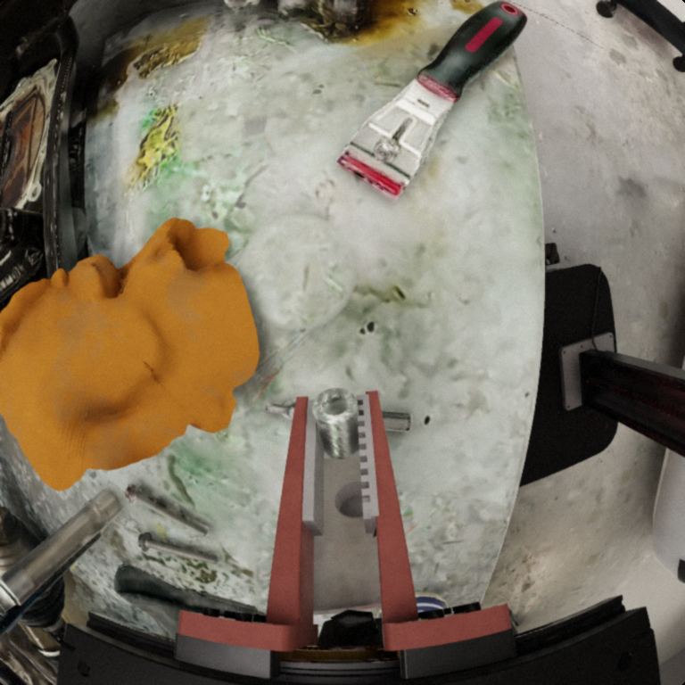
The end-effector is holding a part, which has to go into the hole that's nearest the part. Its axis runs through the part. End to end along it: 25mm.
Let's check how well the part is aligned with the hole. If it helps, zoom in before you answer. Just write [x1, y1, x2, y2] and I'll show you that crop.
[260, 350, 440, 530]
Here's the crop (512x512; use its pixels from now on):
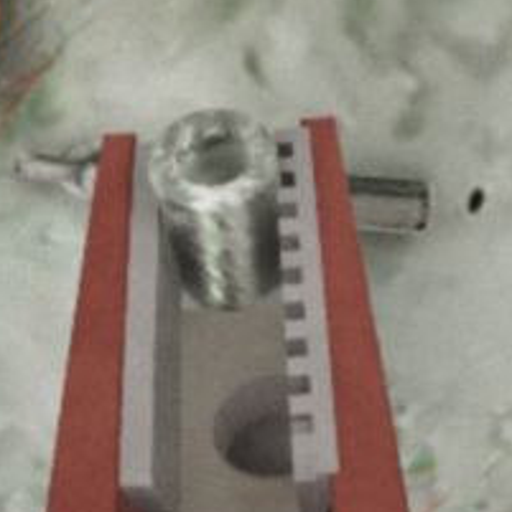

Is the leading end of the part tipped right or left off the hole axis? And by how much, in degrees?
0 degrees

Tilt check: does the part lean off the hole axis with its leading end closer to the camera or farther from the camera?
Farther

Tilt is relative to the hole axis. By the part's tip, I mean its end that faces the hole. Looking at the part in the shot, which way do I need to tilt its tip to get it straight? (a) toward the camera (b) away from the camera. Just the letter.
a

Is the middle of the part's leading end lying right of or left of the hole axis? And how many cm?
0.0 cm

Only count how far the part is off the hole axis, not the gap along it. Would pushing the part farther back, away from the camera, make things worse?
Yes

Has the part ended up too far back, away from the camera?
Yes
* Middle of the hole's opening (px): (272, 428)
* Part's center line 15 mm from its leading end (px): (222, 208)
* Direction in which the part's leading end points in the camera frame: [0.10, 0.72, 0.69]
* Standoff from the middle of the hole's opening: 3.7 cm
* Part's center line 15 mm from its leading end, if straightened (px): (220, 199)
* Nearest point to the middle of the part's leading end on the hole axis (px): (246, 311)
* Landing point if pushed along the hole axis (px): (263, 393)
